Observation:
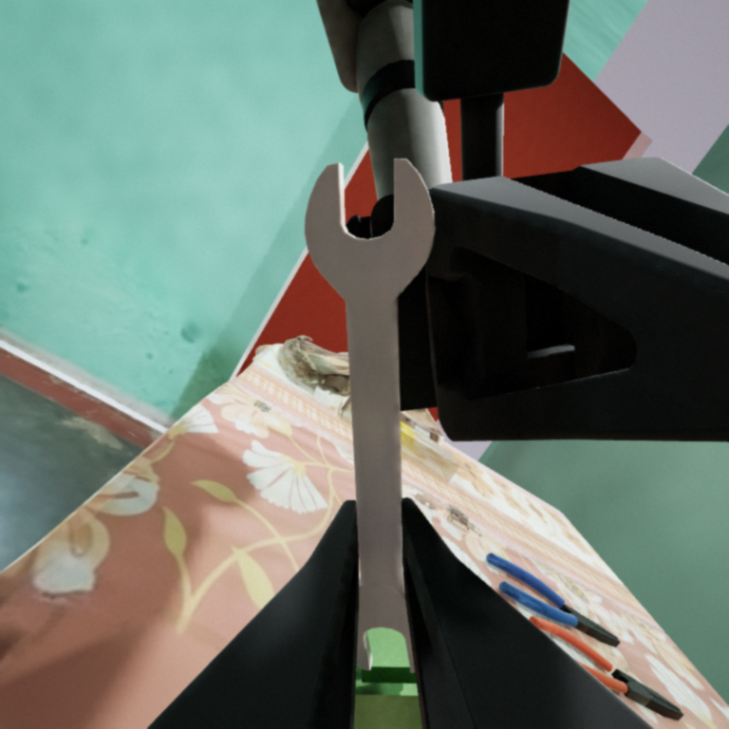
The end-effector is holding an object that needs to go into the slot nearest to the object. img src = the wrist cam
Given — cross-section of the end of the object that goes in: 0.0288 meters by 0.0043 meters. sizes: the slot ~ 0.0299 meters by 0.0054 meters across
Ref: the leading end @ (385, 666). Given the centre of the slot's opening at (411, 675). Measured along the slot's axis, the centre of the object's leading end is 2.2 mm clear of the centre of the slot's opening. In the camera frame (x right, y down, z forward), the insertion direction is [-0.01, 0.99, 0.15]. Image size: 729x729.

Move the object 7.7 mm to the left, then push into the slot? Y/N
No. That move goes the wrong way. Swing the object's back end 2.9° to the right and 5.6° further from the camera, pivoting on its leading end. Twist it 10.4° anticlockwise, as seen from its back end. Shift the object 7.7 mm to the right. Then guide it straight in.
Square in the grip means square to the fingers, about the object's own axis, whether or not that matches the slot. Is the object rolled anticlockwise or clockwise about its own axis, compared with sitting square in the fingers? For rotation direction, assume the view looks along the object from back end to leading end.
Clockwise
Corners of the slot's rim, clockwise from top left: (361, 666), (458, 667), (462, 684), (361, 682)
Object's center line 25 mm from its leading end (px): (381, 597)
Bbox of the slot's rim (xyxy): [361, 666, 462, 684]
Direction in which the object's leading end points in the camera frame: [0.05, 0.97, 0.24]
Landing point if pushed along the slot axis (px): (385, 672)
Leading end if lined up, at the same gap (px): (411, 668)
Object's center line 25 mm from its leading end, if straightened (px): (386, 591)
